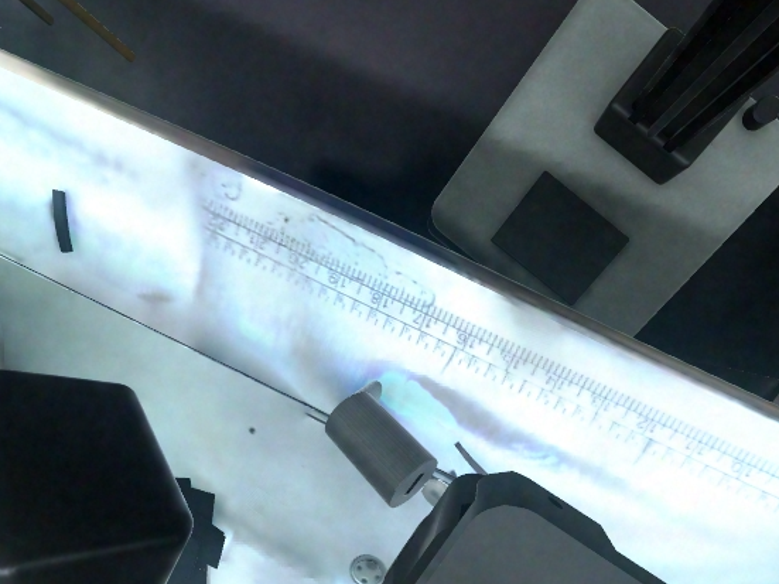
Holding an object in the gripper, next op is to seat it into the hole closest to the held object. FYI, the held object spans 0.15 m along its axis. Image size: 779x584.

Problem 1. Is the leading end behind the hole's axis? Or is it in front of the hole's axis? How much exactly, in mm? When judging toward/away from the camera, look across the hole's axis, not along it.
Can't tell exactly from this view: somewhere between 5 mm in front and 5 mm behind. A closer look or another angle would help.
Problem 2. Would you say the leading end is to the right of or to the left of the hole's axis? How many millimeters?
4 mm right
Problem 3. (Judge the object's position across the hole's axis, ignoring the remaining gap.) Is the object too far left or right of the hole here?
right
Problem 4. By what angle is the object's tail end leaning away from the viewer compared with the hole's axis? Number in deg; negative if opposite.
4
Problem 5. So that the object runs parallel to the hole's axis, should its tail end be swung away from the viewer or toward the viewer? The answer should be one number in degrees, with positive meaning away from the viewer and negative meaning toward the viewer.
-4
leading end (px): [426, 484]
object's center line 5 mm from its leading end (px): [435, 491]
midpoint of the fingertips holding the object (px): [491, 535]
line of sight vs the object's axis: 80 degrees
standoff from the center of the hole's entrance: 4 mm
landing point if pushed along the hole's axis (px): [420, 477]
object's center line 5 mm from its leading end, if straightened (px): [434, 492]
